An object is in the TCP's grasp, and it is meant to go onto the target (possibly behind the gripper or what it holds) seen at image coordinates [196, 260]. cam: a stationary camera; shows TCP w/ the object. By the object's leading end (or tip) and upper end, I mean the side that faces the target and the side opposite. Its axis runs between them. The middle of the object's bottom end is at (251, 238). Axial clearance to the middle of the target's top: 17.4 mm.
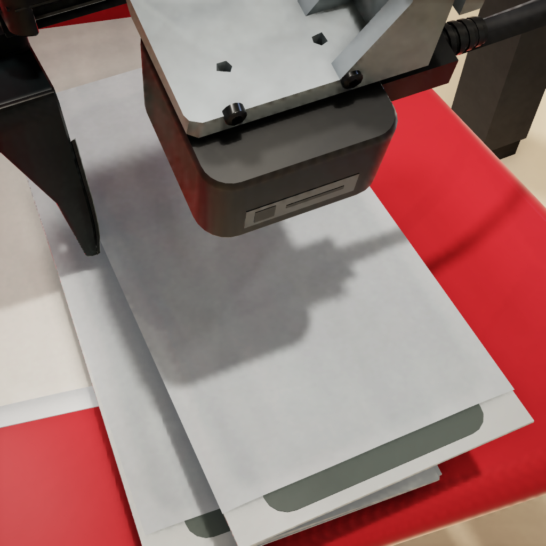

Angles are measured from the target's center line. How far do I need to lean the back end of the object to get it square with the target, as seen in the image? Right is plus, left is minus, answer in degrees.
4°

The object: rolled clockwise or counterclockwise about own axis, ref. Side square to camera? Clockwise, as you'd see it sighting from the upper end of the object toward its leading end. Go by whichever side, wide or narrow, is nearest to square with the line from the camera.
counterclockwise

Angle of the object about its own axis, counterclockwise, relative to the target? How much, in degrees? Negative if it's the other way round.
3

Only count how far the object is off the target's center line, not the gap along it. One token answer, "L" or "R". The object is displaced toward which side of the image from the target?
R

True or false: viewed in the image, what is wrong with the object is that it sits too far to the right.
True

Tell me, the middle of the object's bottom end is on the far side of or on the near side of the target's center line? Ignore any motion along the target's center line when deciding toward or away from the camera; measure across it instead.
near side

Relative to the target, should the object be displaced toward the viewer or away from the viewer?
Away from the viewer

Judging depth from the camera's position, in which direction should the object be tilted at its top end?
Toward the camera's position

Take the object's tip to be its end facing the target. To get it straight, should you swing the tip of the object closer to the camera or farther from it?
farther
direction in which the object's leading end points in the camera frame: [0.01, 0.62, 0.78]
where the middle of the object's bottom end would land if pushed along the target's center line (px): (248, 272)
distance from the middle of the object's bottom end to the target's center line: 17.2 mm
